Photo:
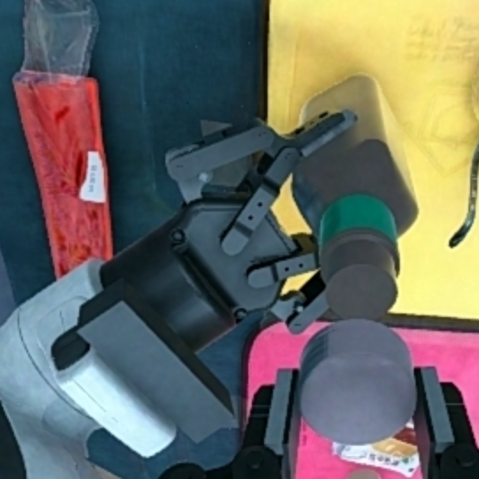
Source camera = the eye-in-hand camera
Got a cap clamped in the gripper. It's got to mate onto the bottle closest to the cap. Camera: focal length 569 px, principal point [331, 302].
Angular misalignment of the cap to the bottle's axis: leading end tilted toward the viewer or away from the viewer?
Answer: away
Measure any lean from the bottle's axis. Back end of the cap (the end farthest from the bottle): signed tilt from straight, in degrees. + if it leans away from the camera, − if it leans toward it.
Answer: -7°
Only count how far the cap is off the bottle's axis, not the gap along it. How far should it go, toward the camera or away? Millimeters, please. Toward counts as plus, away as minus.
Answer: -10.3 mm
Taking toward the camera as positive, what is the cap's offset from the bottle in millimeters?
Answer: 10.3 mm
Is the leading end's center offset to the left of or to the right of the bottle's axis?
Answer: left
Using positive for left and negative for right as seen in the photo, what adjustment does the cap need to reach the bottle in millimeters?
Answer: -4.2 mm
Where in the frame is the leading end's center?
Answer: [355, 365]
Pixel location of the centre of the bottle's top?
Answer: [361, 294]
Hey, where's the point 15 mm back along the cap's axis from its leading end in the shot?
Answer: [356, 393]
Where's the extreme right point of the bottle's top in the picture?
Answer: [397, 291]
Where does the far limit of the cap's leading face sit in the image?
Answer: [358, 408]
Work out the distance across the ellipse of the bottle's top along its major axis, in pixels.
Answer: 72 px
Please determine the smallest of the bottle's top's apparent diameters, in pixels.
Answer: 57 px
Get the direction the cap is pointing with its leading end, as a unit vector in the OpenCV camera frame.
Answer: [0.01, -0.51, 0.86]
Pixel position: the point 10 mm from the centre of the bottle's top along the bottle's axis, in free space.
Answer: [362, 308]
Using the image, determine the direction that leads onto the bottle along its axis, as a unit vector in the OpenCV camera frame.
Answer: [-0.01, -0.62, 0.79]
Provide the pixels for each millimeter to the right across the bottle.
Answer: 2.3
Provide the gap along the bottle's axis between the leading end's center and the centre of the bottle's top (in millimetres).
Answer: 54.6 mm
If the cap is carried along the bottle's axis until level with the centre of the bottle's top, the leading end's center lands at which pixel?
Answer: [350, 275]
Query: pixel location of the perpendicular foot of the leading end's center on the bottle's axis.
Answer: [368, 385]
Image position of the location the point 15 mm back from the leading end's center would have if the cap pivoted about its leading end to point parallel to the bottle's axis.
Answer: [357, 397]
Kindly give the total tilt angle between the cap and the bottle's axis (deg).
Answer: 7°
